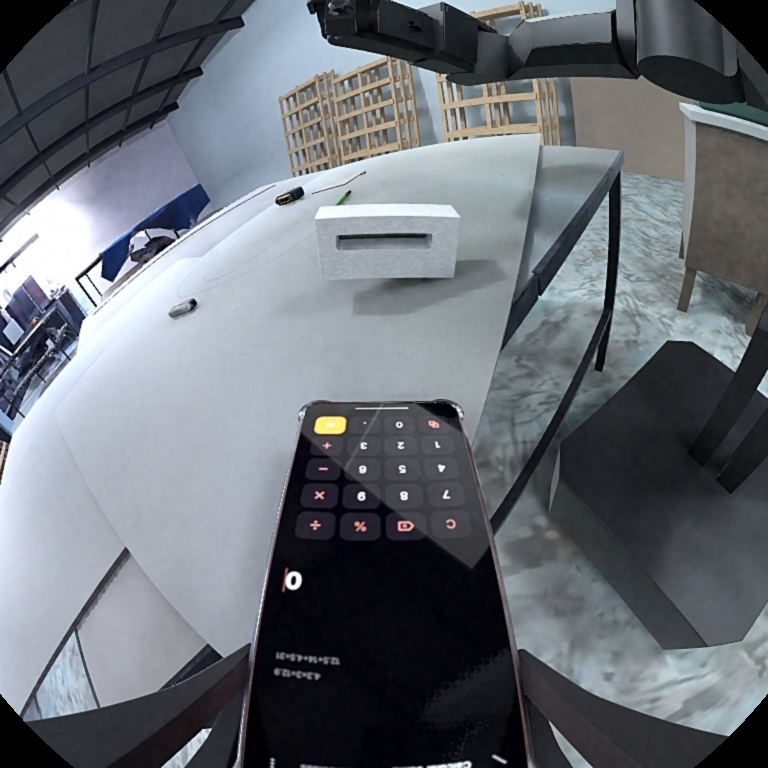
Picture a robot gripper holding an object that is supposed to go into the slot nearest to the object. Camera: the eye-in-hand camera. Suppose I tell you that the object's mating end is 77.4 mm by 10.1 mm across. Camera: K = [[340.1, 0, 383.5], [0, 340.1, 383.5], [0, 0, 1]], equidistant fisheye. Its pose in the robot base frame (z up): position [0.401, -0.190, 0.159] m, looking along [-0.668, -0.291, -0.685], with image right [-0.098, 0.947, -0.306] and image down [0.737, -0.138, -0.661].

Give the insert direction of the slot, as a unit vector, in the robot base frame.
[-0.99, -0.15, 0.00]
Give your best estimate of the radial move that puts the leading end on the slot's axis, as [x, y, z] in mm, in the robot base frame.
[-2.3, 14.9, 15.1]
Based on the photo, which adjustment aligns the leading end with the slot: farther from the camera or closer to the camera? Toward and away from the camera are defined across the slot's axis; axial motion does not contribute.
closer
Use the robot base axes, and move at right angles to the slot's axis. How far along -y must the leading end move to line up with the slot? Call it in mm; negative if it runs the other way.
-15
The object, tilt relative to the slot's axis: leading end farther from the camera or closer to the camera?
farther
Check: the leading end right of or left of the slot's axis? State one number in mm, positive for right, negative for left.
-11
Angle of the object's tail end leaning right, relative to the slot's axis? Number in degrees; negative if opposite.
-1
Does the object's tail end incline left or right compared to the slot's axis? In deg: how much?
left, 1°
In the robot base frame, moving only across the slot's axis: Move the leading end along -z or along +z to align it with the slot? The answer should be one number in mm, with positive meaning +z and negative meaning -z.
15
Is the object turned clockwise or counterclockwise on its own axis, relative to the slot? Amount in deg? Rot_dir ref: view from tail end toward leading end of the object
0°
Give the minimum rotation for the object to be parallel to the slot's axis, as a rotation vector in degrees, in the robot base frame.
[-2, 10, -1]
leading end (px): x=381, y=405
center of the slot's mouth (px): x=384, y=241
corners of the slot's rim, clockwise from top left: x=335, y=235, x=432, y=233, x=431, y=248, x=336, y=250
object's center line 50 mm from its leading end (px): x=381, y=488
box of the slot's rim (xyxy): [335, 233, 432, 250]
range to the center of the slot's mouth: 29.4 cm
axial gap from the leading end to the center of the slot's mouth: 165 mm
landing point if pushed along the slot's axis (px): x=373, y=261
